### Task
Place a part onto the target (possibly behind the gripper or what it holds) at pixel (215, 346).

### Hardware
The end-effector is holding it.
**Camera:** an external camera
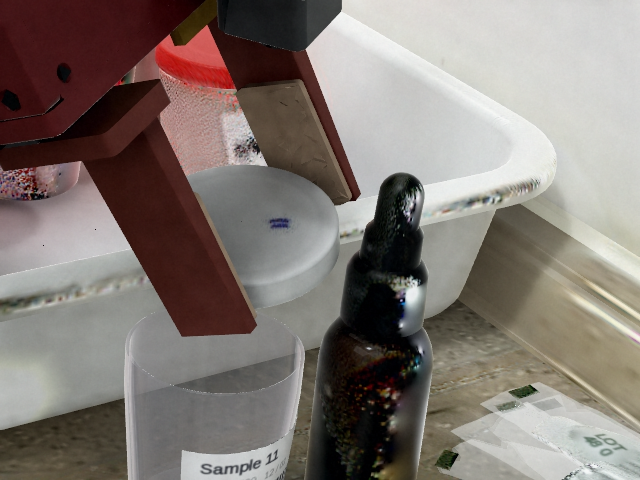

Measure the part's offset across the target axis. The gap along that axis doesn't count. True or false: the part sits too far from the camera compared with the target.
True

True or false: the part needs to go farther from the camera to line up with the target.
False

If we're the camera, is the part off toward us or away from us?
away from us

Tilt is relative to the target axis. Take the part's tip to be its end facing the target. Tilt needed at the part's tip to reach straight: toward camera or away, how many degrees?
Toward, 12°

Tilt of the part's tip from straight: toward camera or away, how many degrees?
Away, 12°

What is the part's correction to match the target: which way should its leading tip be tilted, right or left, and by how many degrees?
Left, 6 degrees

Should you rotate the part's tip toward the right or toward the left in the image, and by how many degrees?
Toward the left, 6°

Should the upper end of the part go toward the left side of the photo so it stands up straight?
No

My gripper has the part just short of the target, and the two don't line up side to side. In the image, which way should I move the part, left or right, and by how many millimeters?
Left, 5 mm
